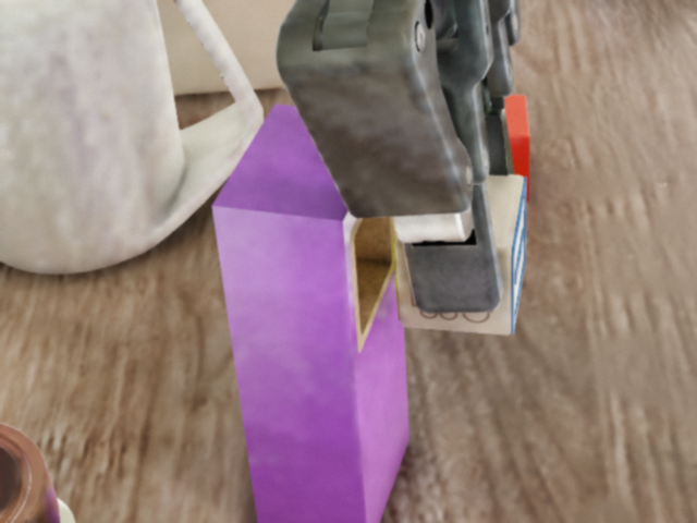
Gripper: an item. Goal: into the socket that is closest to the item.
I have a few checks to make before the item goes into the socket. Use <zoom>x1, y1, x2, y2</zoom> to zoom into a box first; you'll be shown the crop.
<zoom>230, 60, 570, 400</zoom>
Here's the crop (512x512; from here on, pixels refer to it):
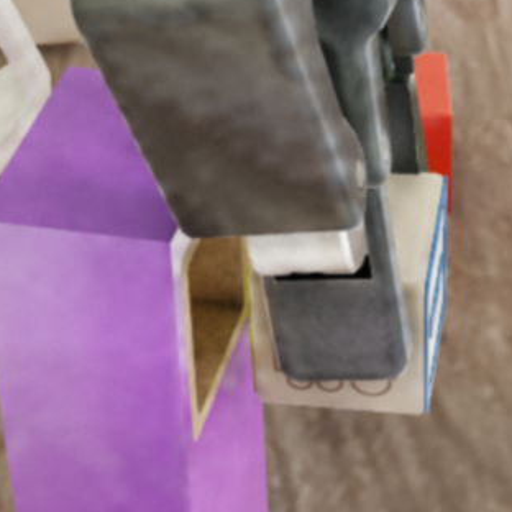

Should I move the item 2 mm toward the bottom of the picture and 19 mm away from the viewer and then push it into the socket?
No. That move goes the wrong way. Swing the item's back end 2° toward the bottom of the picture and 3° toward the viewer, pivoting on its leading end. Twist it 5° clockwise, as seen from its back end. Shift the item 2 mm toward the bottom of the picture and 19 mm toward the viewer. Then guide it straight in.
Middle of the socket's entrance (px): (217, 287)
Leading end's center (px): (263, 282)
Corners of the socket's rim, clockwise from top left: (236, 158), (244, 309), (198, 418), (186, 263)
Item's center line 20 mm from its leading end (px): (377, 291)
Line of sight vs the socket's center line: 76°
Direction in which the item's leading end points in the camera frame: [-0.98, -0.08, 0.20]
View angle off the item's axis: 81°
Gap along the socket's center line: 3 mm
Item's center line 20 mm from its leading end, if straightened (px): (375, 296)
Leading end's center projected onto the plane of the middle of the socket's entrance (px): (244, 280)
